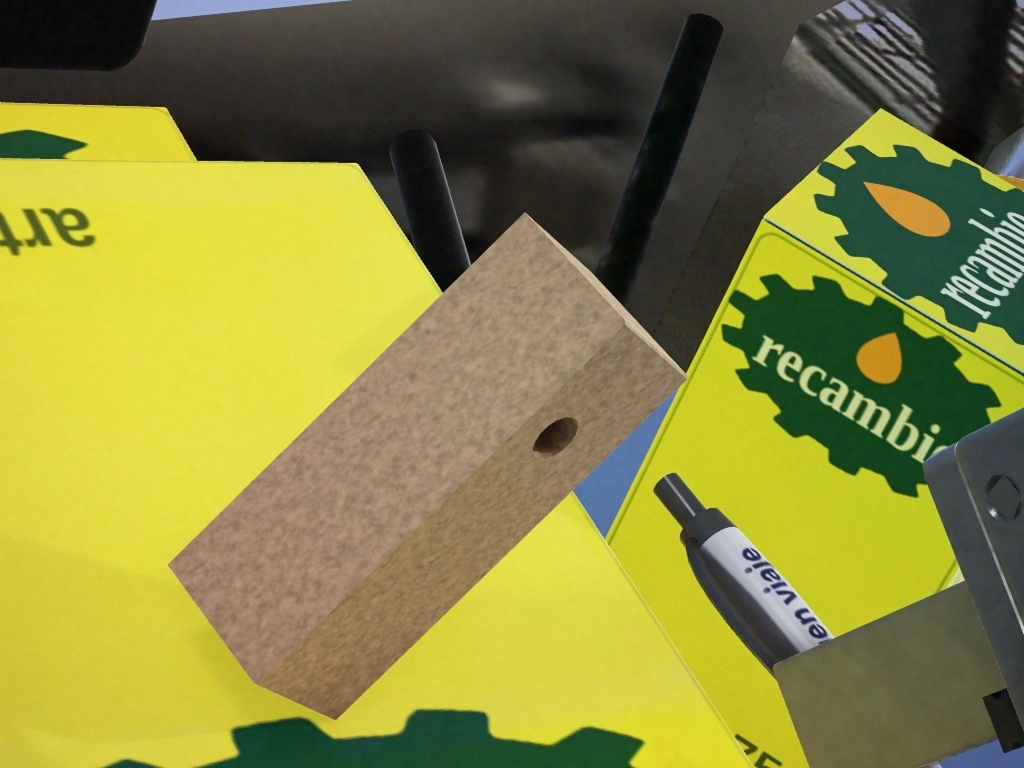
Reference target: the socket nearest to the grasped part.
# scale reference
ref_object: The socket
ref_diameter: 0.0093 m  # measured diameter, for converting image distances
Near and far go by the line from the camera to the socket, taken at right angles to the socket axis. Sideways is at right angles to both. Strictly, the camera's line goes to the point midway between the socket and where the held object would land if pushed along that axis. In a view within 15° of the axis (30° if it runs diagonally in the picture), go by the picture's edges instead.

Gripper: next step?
Swing the grasped part's rear end 2° right and 2° towards the camera, pivoting on its leading end. Shift the grasped part 8.9 mm left and 6.0 mm towards the camera. Then guide it straight in.
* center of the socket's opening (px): (555, 438)
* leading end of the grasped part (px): (665, 483)
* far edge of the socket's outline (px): (564, 448)
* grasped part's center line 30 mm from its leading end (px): (770, 610)
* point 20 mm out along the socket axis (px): (623, 515)
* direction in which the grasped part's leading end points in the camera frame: [-0.55, -0.68, 0.49]
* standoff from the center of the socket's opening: 17.5 mm
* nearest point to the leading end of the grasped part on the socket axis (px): (614, 506)
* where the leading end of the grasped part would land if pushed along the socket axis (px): (605, 416)
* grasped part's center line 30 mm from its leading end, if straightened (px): (773, 604)
